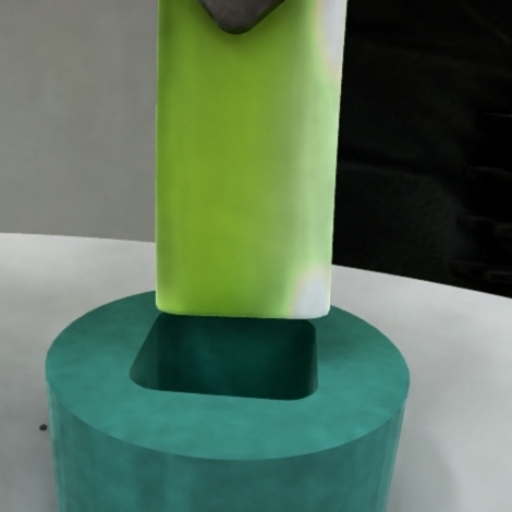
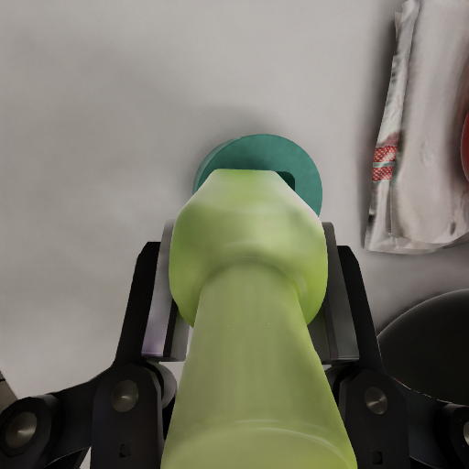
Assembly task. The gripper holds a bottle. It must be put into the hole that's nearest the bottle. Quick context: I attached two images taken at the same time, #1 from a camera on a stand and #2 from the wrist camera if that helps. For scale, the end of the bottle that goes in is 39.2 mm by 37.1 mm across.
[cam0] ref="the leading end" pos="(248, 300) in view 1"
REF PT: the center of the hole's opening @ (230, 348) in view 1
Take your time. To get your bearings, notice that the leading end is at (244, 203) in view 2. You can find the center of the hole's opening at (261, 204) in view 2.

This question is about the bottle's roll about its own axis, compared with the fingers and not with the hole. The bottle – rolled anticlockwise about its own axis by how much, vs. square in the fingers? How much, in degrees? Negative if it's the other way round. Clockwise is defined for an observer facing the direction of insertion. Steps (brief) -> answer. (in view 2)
Across its leading end, its midline runs from (208, 202) to (279, 204)
Square in the fingers, that would run from (208, 202) to (280, 204)
So it's rolled about 0°
So: 0

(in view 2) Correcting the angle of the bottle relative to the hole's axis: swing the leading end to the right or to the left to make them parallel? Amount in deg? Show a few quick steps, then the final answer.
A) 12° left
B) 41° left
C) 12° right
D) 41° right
Leading end at (244, 203)
50 mm back along its center line: (246, 239)
If it were straight, that would be at (275, 232)
The difference has a component of 27.5 px to the left
At about 2.66 px/mm, that's 27.5 / 2.66 = 10.3 mm
Its back end leans asin(10.3 / 50) = 12° that way, so its leading end points to the right
So: A

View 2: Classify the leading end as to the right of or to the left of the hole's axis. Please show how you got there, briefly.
Leading end at (244, 203), hole at (261, 204)
Gap along the axis ≈ 6.4 mm
Pushed straight in, it lands at (241, 201)
Its miss has a component of 20.4 px to the left
Scale that way ≈ 1.68 px/mm
Offset = 20.4 / 1.68 = 12.1 mm
So: Left

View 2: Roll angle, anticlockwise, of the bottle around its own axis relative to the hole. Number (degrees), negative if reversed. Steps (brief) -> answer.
Across its leading end, its midline runs from (208, 202) to (279, 204)
Matched to the hole, that would run from (208, 203) to (280, 203)
So it's rolled about 2° clockwise
So: -2

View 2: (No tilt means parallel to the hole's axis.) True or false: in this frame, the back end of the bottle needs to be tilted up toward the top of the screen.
True

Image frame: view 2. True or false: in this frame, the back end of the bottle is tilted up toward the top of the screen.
False

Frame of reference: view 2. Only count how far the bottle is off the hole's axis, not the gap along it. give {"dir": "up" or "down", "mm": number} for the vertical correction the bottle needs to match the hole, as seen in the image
{"dir": "down", "mm": 2.5}

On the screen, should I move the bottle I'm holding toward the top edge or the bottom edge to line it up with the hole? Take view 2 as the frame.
bottom
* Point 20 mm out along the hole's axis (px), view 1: (235, 260)
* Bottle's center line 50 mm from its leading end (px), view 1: (252, 72)
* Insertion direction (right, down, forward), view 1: [-0.06, 0.91, 0.40]
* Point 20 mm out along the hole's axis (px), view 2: (273, 213)
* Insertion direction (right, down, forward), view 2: [-0.19, -0.32, 0.93]
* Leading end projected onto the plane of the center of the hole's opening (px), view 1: (246, 326)
